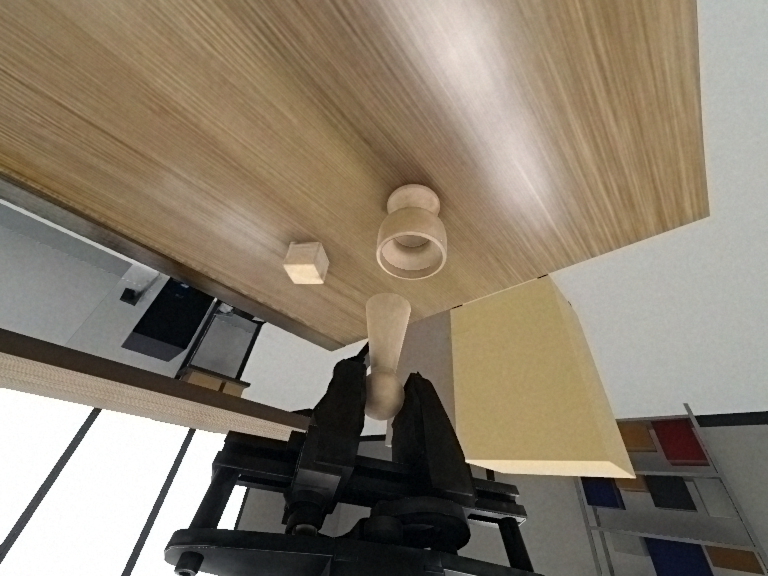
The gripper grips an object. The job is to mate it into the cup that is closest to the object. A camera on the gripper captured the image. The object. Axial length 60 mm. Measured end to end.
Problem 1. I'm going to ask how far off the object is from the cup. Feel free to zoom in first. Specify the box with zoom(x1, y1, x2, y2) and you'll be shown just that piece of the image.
zoom(240, 100, 620, 480)
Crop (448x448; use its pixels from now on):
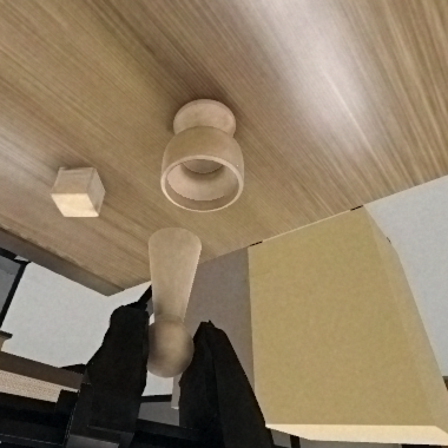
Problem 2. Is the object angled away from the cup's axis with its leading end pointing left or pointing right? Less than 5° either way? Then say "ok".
ok
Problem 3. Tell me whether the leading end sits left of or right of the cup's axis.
left
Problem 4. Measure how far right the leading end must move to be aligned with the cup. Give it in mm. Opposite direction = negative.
11.3
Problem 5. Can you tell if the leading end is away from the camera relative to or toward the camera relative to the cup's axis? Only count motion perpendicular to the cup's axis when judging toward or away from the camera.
toward
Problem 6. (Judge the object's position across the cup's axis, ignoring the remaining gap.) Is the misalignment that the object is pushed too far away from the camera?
No
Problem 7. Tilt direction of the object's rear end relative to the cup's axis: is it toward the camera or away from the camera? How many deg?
toward, 8°
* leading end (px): (174, 245)
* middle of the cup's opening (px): (201, 186)
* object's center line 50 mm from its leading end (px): (166, 348)
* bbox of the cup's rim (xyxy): [164, 159, 238, 209]
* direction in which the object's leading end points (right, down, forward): [0.07, -0.71, 0.70]
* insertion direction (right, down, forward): [0.10, -0.80, 0.59]
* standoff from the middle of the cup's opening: 47.2 mm
